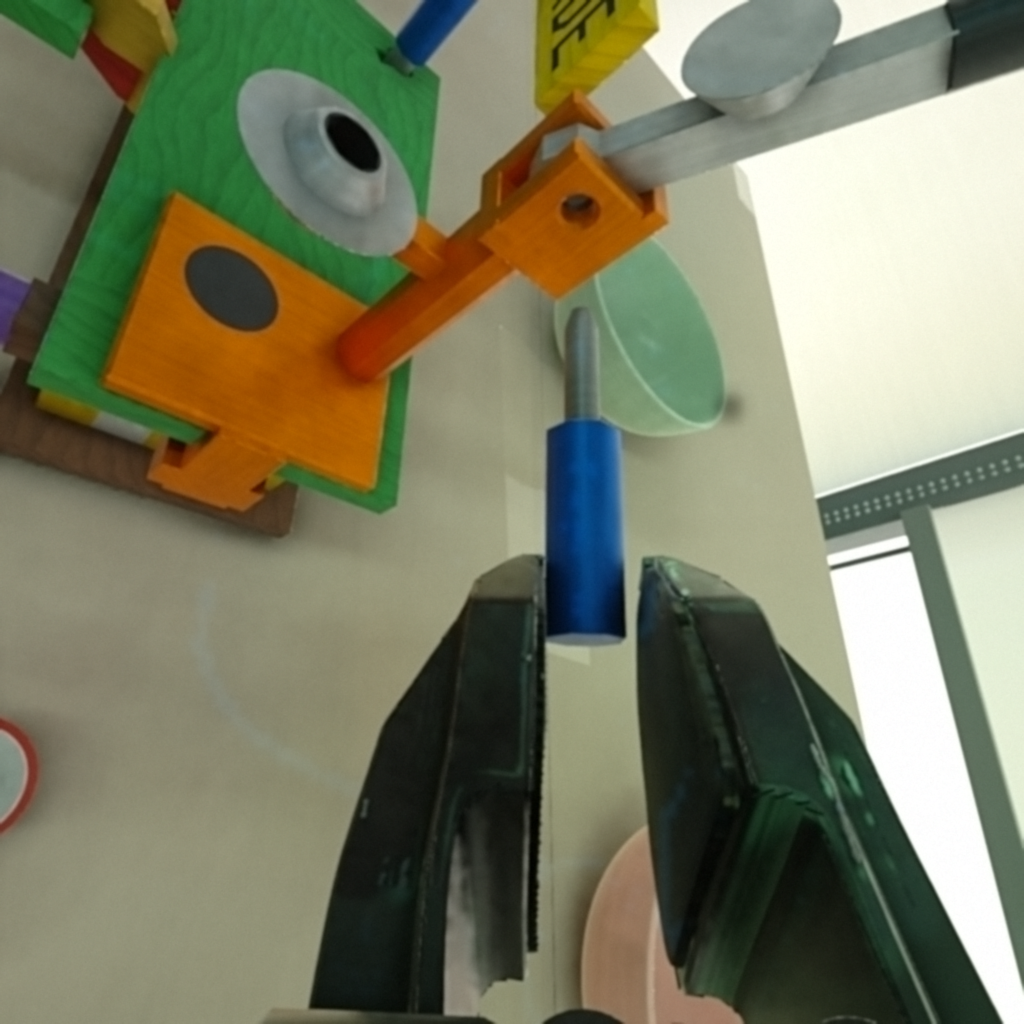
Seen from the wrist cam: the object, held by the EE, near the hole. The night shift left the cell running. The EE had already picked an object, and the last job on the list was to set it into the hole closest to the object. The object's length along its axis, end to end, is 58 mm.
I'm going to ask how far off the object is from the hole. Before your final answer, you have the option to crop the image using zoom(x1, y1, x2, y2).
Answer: zoom(410, 190, 770, 550)
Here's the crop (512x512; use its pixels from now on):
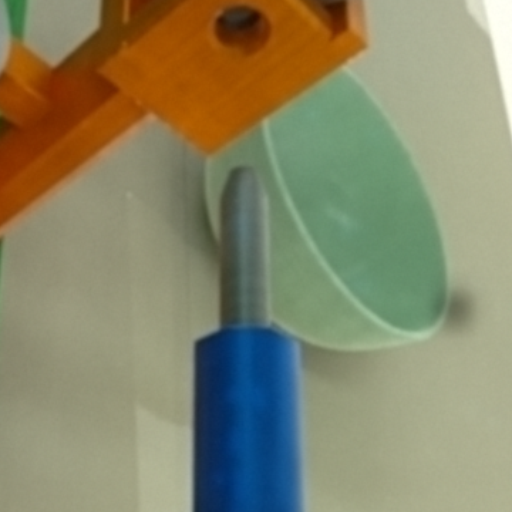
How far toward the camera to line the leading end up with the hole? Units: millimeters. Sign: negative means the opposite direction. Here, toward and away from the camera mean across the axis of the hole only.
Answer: +5.3
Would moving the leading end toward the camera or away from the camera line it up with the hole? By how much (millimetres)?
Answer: Toward, 5.3 mm
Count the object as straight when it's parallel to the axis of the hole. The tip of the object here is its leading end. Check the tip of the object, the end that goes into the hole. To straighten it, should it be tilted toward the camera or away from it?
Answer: Away from it
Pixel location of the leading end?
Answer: (242, 173)
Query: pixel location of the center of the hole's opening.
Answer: (239, 30)
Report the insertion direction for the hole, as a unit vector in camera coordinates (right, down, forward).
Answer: [0.03, -0.90, 0.43]
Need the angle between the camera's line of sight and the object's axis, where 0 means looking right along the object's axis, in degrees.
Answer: 54°
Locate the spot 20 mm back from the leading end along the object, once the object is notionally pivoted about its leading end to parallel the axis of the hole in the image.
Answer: (244, 306)
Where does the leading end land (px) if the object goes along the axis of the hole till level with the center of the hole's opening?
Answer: (240, 64)
